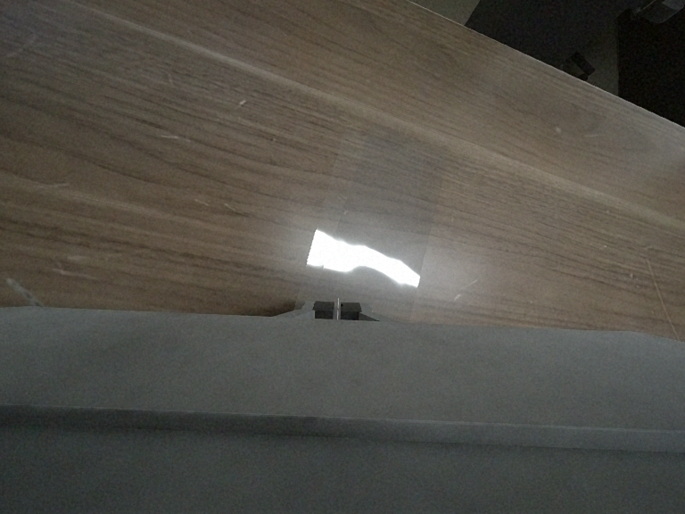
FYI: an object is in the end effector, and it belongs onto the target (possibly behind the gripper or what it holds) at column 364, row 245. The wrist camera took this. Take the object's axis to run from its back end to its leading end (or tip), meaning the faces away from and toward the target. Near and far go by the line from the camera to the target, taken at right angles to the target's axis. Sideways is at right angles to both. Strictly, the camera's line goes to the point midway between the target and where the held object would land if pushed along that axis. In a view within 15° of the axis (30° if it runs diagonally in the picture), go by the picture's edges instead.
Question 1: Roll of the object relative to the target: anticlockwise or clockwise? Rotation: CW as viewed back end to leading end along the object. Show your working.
Across its leading end, its midline runs from [338, 221] to [424, 254]
Matched to the target, that would run from [337, 224] to [425, 251]
So it's rolled about 4° clockwise
Answer: clockwise

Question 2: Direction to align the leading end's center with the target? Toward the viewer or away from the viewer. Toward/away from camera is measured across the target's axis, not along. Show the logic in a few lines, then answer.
Leading end at [383, 238], target at [364, 245]
Gap along the axis ≈ 2.6 mm
Pushed straight on, it lands at [381, 239]
Its miss has a component of 17.4 px away from the viewer
Scale that way ≈ 1.47 px/mm
Offset = 17.4 / 1.47 = 11.8 mm
Answer: toward
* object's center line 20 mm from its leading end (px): [397, 229]
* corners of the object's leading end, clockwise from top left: [372, 121], [447, 156], [396, 375], [296, 348]
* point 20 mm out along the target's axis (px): [375, 238]
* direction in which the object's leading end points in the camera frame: [-0.21, 0.15, 0.96]
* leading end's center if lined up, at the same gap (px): [365, 244]
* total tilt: 1°
